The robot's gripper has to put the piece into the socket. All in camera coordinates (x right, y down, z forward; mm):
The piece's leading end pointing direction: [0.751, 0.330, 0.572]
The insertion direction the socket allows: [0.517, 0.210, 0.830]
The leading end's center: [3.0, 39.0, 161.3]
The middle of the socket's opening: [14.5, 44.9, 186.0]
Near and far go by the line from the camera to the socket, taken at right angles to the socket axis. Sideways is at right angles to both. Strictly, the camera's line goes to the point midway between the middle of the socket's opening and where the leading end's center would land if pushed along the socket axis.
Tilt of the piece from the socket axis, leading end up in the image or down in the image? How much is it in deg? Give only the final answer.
down, 10 degrees
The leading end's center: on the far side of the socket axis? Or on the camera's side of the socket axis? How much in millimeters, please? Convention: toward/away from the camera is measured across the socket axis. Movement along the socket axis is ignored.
camera's side, 3.3 mm
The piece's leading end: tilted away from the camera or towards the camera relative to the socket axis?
towards
